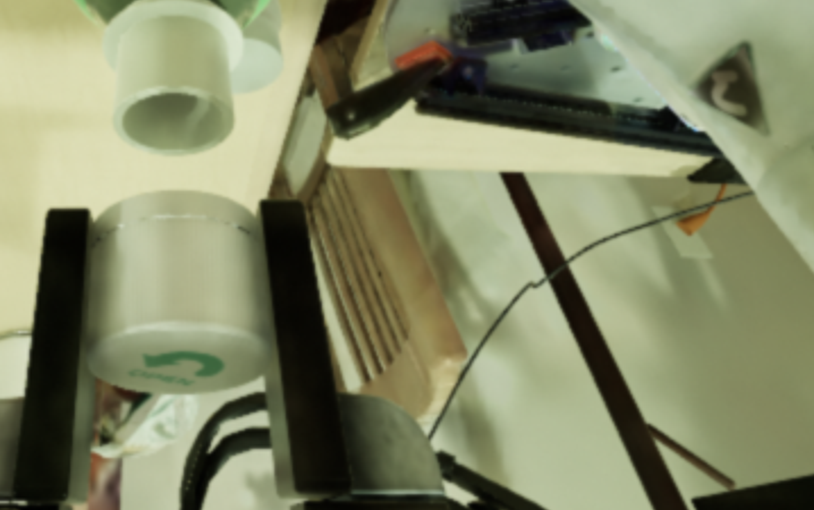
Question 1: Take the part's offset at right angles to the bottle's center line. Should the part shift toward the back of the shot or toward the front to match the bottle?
Toward the front
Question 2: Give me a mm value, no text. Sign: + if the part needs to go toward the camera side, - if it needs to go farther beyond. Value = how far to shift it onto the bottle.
2.4
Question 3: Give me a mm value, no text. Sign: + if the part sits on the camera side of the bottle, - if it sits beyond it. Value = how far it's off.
-2.4
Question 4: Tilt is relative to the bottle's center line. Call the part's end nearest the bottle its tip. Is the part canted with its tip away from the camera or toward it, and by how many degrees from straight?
Tip away from the camera, 3.4°
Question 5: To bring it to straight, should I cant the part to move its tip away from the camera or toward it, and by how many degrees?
Tip toward the camera, 3.4°
